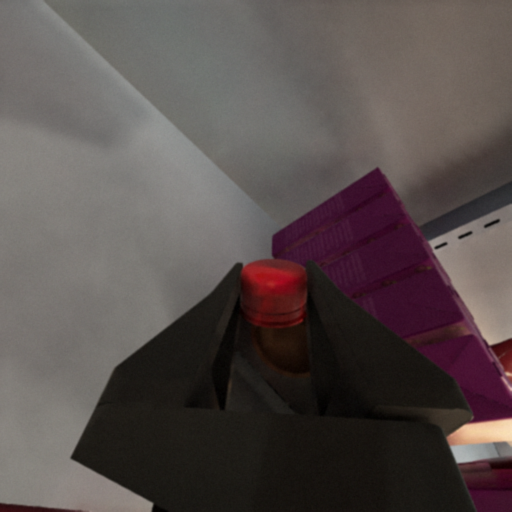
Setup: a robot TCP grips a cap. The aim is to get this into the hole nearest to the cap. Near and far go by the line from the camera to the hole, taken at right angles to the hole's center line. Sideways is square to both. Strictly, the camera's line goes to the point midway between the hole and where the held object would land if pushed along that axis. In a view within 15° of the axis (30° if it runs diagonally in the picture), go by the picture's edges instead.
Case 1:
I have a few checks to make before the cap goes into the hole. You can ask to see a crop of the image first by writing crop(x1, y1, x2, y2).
crop(120, 220, 360, 460)
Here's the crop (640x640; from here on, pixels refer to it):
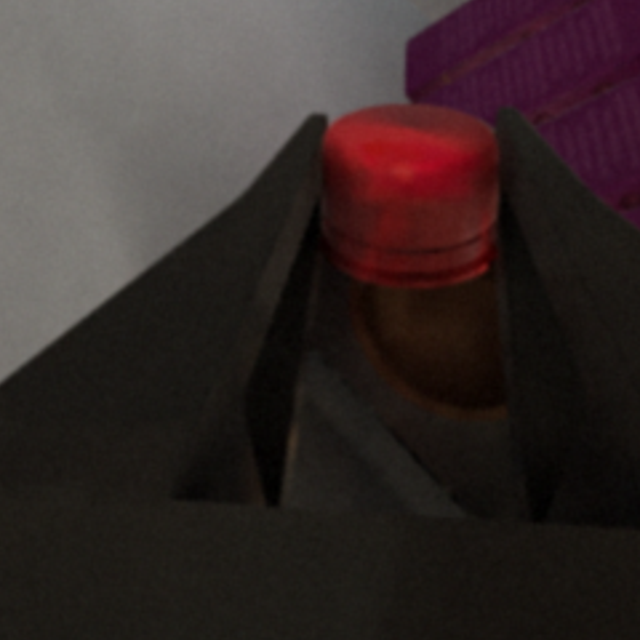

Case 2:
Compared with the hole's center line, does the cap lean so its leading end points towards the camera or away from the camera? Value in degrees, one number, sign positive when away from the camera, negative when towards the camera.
-20

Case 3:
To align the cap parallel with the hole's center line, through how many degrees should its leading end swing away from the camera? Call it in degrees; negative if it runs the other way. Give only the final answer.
20

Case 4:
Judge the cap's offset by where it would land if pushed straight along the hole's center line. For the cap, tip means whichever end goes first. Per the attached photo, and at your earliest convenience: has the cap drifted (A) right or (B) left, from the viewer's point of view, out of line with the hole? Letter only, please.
B

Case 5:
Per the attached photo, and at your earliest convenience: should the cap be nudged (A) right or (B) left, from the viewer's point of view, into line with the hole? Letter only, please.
A

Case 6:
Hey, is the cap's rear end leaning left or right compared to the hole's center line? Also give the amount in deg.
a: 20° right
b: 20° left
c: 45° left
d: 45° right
b

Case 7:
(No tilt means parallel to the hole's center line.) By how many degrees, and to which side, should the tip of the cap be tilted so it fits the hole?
20° to the left

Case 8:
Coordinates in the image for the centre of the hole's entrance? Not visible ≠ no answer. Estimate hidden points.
[458, 308]

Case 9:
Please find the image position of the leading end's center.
[408, 237]

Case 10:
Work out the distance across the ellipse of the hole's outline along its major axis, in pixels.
207

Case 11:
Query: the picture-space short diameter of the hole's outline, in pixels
168

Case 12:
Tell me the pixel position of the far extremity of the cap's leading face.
[441, 200]

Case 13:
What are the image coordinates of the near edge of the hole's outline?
[420, 394]

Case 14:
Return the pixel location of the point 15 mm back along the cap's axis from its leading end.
[410, 160]

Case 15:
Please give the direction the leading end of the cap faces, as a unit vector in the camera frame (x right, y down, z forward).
[0.00, 0.95, 0.32]

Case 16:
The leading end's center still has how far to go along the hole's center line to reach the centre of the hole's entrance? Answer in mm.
17.2 mm

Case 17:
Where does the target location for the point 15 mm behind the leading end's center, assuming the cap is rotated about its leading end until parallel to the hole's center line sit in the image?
[429, 186]

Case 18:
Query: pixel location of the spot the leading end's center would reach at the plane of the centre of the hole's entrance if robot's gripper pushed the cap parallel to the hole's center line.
[388, 287]

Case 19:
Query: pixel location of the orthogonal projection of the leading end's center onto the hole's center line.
[484, 260]
